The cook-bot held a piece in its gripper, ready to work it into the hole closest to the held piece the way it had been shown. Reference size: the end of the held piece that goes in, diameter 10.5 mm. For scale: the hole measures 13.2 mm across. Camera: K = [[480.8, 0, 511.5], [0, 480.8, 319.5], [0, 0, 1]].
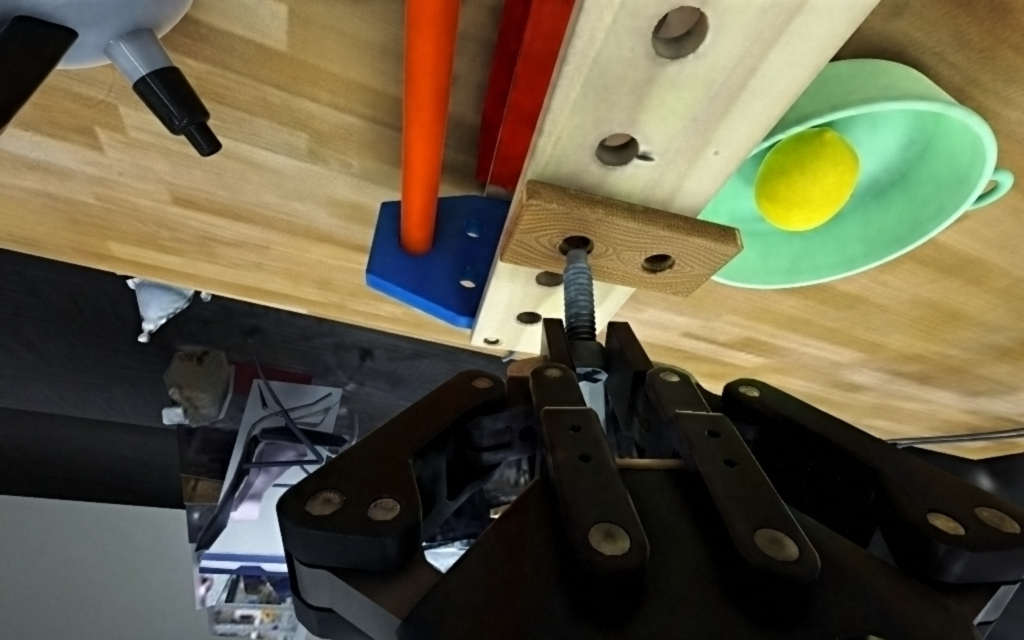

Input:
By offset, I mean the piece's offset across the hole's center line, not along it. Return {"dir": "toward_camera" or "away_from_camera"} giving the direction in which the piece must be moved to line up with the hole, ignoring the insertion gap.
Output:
{"dir": "toward_camera"}

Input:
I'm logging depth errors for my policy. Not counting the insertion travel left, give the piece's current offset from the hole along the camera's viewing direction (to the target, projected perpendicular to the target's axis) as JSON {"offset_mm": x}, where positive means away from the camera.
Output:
{"offset_mm": 2.3}
